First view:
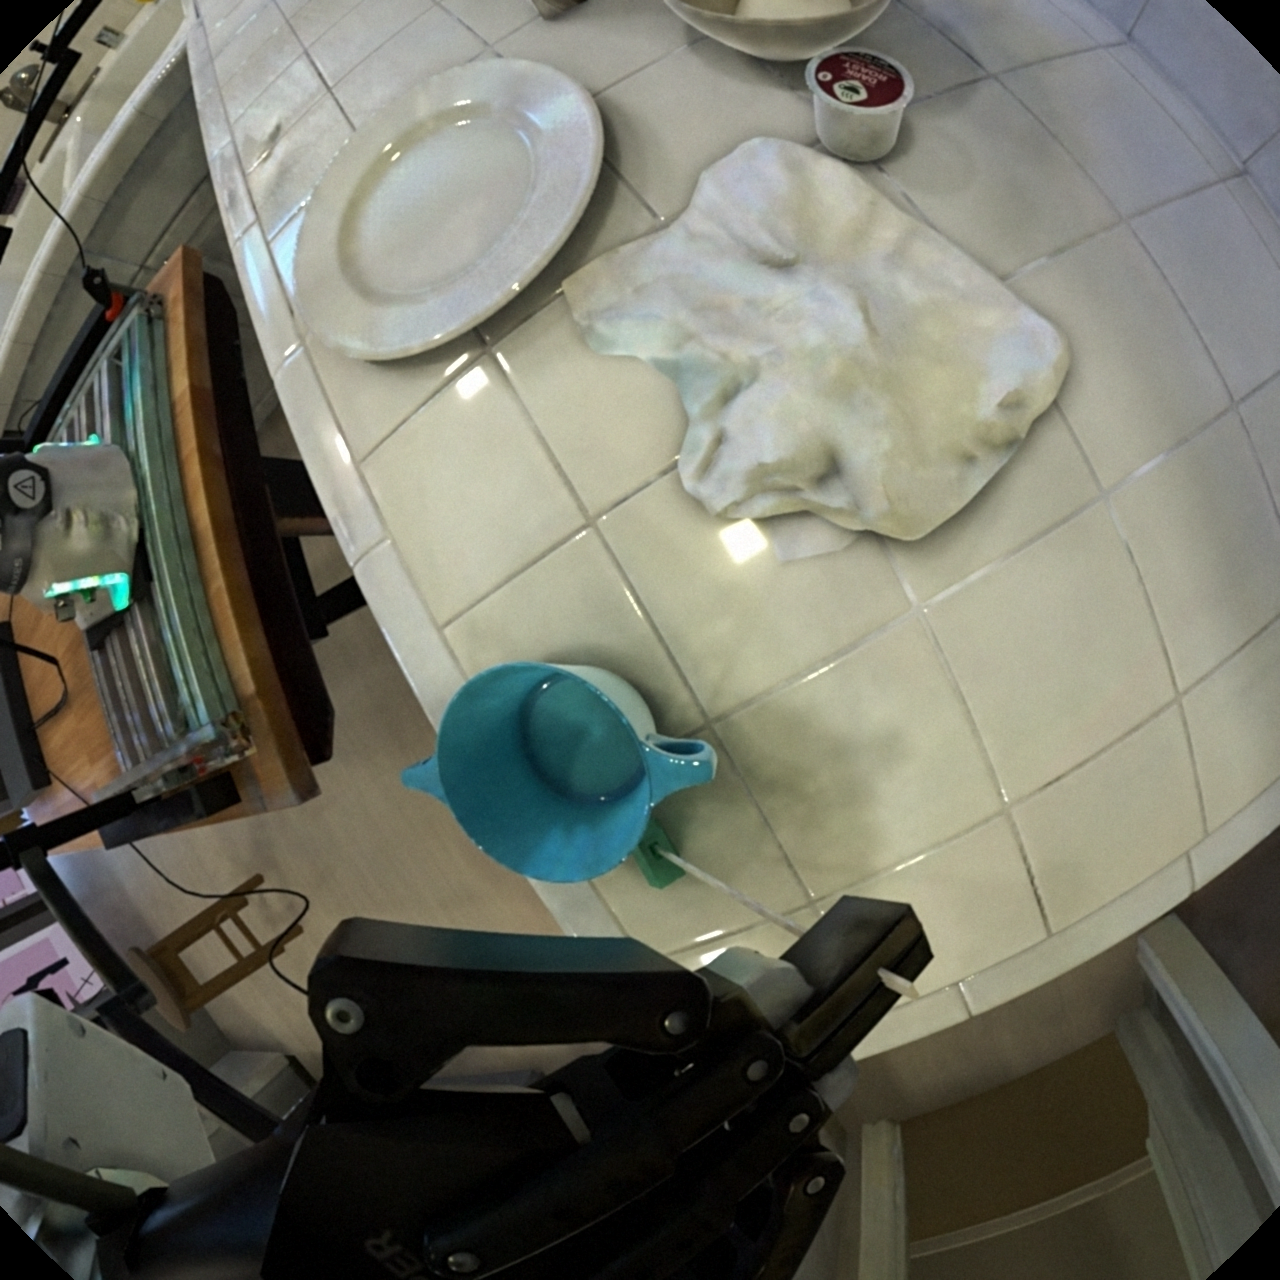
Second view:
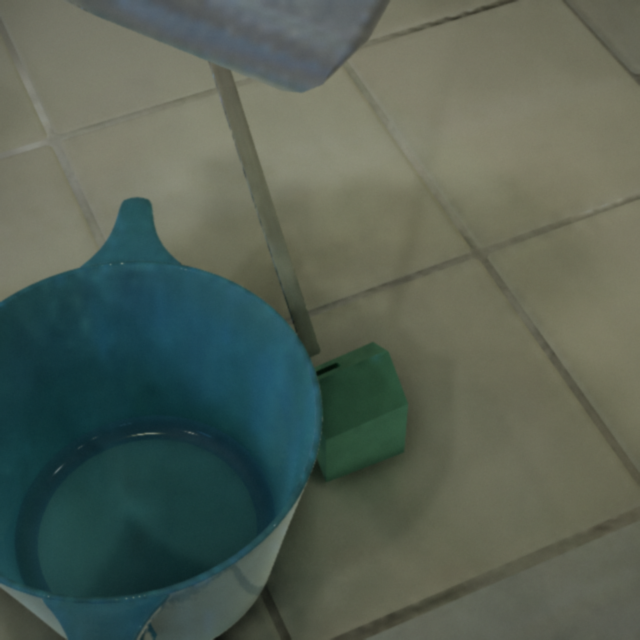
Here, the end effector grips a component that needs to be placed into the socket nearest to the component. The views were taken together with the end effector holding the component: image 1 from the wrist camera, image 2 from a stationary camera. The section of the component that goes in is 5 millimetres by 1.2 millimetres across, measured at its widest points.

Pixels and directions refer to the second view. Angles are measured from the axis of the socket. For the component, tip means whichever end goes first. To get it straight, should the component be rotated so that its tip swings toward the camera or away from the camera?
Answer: Toward the camera

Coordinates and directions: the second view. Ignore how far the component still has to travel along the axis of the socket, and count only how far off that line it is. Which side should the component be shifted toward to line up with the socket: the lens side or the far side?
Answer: the far side

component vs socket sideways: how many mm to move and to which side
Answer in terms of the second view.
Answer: 2 mm, right

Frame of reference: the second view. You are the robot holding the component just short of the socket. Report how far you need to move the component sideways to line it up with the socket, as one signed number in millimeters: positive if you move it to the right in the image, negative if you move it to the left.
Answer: +2 mm

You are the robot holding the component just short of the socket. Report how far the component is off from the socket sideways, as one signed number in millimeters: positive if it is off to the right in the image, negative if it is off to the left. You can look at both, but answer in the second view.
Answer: -2 mm

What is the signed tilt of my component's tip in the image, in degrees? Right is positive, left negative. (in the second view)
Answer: -4°

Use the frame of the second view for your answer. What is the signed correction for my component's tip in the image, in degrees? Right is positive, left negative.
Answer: 4°
